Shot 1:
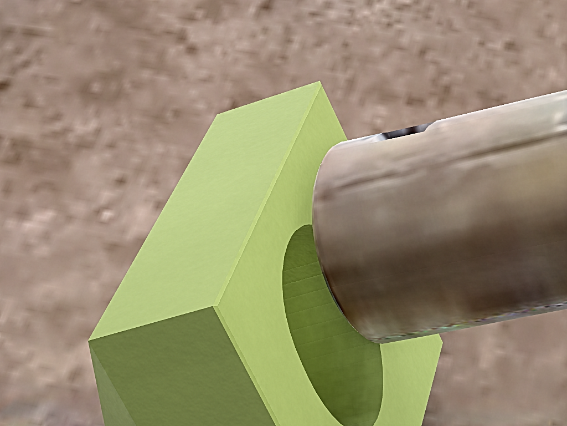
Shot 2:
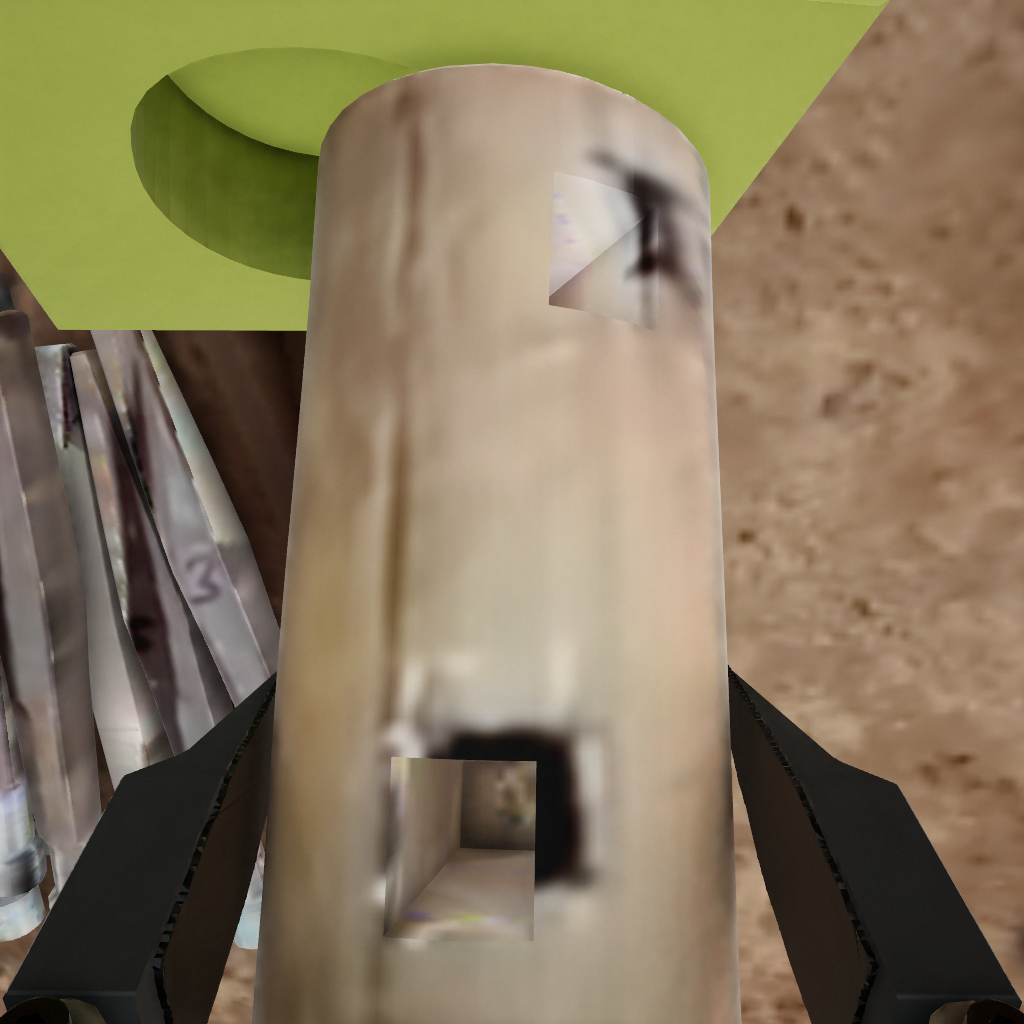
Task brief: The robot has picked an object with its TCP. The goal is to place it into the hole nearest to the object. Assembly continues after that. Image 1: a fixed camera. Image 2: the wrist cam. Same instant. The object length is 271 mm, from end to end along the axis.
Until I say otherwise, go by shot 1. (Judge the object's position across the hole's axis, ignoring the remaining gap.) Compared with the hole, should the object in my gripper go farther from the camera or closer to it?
It should go closer to the camera.
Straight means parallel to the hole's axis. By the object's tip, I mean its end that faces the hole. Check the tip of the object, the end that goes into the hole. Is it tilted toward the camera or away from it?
Away from it
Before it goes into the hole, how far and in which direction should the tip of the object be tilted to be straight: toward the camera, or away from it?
4° toward the camera
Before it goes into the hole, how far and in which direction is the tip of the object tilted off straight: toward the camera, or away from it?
4° away from the camera
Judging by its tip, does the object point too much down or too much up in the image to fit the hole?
up
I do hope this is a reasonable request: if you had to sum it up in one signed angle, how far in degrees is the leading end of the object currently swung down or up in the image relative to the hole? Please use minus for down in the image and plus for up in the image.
+4°
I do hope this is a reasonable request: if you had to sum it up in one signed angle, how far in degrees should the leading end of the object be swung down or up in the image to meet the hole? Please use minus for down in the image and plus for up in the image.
-4°
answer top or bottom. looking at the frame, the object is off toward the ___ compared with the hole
top
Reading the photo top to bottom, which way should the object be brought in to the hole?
Toward the bottom
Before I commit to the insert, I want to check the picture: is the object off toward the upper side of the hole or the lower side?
It's off toward the upper side in the picture.
